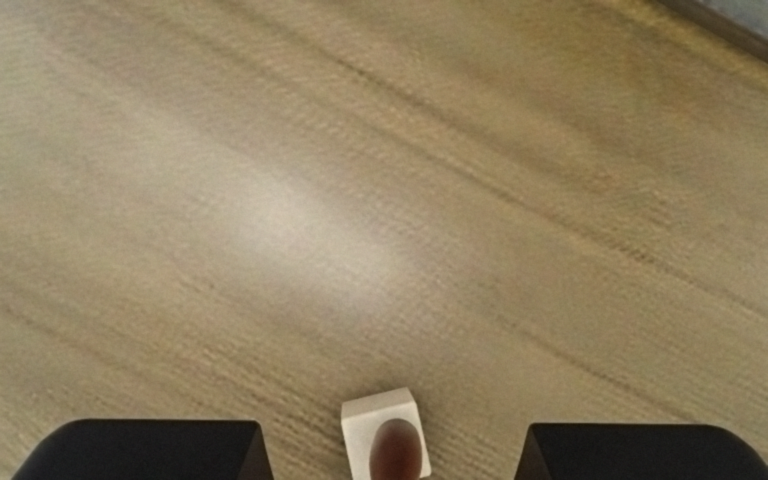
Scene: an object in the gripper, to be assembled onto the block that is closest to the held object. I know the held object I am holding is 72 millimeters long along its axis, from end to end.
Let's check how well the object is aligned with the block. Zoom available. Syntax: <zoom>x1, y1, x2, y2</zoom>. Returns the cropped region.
<zoom>290, 260, 510, 480</zoom>
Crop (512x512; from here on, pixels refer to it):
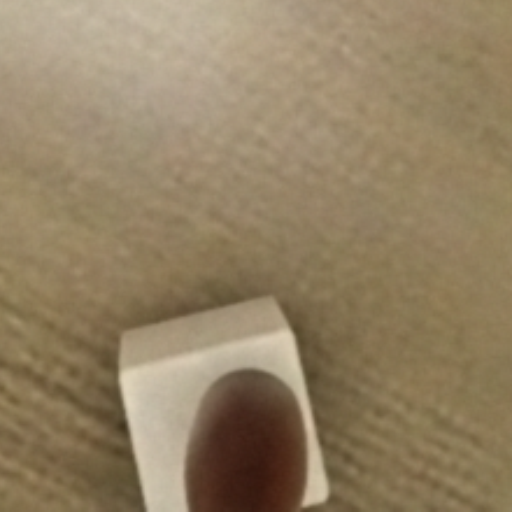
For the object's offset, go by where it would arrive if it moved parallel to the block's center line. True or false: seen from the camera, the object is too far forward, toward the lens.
True
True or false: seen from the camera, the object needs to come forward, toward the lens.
False
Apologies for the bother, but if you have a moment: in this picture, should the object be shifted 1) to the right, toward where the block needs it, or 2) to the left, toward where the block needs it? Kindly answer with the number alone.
2
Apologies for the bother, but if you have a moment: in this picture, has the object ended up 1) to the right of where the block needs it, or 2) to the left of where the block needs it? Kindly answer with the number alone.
1
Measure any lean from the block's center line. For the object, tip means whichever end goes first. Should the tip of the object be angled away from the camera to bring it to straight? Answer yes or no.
yes
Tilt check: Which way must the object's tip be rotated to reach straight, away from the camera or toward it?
The tip must be rotated 1.7° away from the camera.
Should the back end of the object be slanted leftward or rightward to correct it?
It should be slanted rightward.
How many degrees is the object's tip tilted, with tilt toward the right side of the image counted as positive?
5.8°
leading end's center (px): (249, 419)
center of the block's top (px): (224, 436)
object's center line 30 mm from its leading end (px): (249, 497)
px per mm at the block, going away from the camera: 6.2
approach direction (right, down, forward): [-0.07, 0.07, 1.00]
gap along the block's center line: 3.0 mm
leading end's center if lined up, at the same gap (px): (225, 442)
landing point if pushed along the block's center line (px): (247, 414)
